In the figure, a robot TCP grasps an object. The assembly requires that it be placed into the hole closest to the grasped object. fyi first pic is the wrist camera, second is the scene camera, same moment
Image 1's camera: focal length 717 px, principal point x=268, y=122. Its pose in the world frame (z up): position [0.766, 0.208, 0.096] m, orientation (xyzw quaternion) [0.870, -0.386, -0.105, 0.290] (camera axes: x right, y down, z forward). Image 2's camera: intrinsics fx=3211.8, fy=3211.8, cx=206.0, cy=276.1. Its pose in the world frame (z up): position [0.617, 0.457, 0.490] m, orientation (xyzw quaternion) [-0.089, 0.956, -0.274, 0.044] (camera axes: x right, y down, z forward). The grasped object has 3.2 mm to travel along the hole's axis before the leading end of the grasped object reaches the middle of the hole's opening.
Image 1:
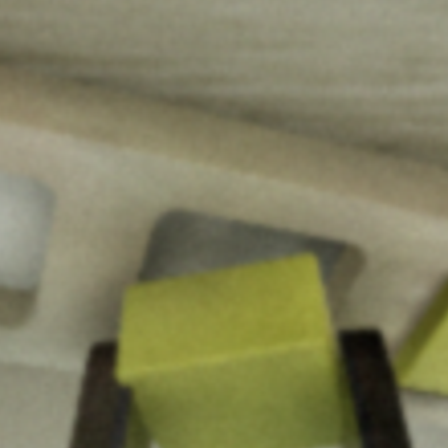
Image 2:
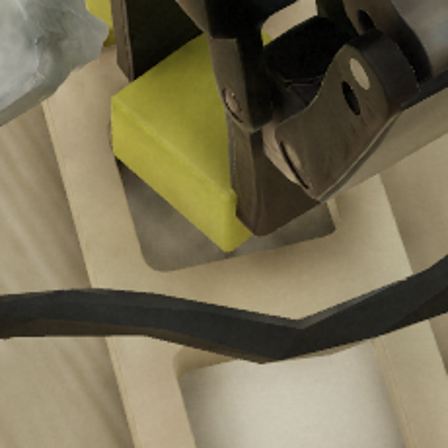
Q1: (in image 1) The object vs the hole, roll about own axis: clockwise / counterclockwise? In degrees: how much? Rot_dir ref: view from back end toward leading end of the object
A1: 29.0° counterclockwise

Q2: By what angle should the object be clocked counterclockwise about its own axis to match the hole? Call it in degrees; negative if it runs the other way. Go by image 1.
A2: -29.0

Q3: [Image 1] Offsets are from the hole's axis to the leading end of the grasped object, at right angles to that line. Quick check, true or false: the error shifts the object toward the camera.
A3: False

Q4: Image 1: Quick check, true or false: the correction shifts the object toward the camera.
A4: True

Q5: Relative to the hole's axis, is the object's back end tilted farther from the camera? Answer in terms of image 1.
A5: yes

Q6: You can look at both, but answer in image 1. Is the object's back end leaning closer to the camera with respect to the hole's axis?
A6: no

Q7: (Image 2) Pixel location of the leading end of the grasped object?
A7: x=231, y=158

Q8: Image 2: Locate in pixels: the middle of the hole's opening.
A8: x=223, y=173

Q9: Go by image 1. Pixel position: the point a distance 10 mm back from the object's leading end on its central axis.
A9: x=241, y=375

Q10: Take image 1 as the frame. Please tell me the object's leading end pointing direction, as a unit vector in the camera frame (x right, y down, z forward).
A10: [-0.06, -0.63, 0.78]

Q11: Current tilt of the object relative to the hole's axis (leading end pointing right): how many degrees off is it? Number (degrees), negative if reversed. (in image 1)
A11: -1.3

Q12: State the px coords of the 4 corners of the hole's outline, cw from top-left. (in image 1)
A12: x=160, y=204, x=374, y=248, x=301, y=377, x=115, y=347

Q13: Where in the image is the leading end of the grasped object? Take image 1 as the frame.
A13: x=239, y=322

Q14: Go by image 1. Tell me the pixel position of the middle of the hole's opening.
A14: x=238, y=300

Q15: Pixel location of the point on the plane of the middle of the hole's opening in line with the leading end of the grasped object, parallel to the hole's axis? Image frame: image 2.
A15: x=231, y=168

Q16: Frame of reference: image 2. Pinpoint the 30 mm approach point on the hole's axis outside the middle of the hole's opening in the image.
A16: x=217, y=74

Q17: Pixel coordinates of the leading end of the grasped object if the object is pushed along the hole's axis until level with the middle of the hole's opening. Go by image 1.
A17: x=239, y=307
